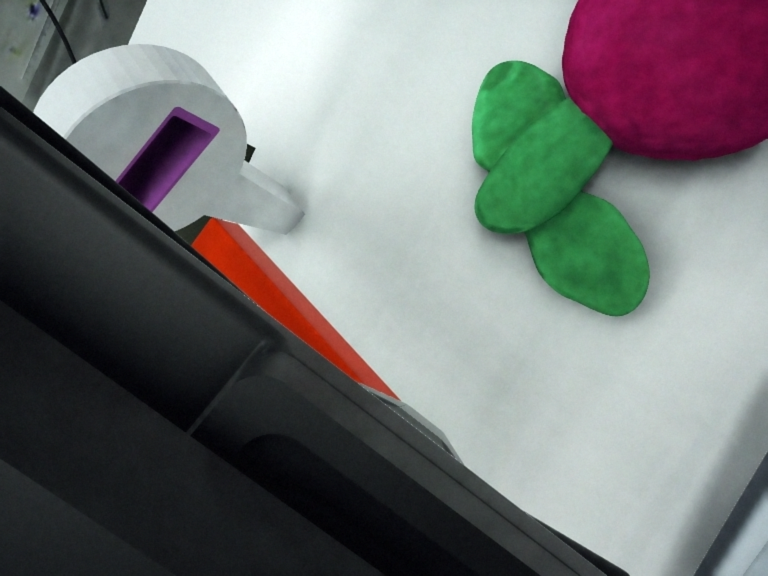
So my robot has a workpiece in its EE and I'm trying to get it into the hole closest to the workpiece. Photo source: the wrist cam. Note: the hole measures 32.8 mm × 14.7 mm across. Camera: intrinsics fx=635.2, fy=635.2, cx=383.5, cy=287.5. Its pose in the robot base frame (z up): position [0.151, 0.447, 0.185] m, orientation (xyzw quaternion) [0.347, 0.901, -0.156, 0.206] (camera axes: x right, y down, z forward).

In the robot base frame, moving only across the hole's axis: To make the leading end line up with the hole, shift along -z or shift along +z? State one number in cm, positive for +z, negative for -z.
0.05
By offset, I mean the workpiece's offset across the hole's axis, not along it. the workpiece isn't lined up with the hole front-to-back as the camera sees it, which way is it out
back, away from the camera
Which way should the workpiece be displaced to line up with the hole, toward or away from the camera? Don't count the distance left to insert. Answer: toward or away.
toward
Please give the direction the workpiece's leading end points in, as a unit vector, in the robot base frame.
[0.08, -0.99, 0.09]
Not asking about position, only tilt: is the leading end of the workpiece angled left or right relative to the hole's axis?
left
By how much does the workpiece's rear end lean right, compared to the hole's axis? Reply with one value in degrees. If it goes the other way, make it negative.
7
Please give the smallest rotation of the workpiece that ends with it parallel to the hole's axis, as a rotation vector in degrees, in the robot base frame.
[5, 0, -5]
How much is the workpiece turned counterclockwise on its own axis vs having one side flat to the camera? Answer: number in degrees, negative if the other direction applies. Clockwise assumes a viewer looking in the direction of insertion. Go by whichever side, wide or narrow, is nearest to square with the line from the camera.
27
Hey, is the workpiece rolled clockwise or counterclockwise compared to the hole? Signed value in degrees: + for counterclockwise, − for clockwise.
1
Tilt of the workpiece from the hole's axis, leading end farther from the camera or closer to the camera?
closer
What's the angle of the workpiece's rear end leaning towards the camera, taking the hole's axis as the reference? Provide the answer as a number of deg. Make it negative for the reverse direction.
-2
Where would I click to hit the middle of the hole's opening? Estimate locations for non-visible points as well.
(157, 169)
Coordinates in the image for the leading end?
(193, 262)
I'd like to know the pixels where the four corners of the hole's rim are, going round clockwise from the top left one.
(173, 114), (212, 134), (143, 217), (101, 204)
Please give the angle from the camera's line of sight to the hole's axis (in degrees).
45
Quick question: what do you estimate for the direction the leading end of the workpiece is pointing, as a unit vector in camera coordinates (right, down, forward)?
[-0.66, -0.66, 0.36]
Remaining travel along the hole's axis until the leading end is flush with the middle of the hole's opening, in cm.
3.08 cm
